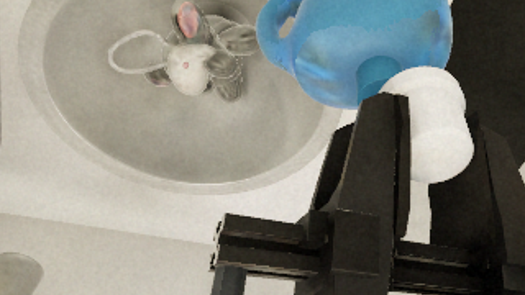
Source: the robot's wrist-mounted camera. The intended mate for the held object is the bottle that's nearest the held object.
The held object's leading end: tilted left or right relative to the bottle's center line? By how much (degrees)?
4° left
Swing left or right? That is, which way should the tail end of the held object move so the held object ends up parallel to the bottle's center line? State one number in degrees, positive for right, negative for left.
-4
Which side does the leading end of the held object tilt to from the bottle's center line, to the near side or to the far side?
near side
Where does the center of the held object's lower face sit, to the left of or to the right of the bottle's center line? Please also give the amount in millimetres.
9.9 mm right
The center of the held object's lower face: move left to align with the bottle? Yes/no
yes
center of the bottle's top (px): (383,100)
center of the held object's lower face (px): (418,101)
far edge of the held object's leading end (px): (422,132)
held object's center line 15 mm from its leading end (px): (429,136)
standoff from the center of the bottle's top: 2.3 mm
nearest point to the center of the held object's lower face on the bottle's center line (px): (384,105)
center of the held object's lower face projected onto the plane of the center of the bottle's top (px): (417,96)
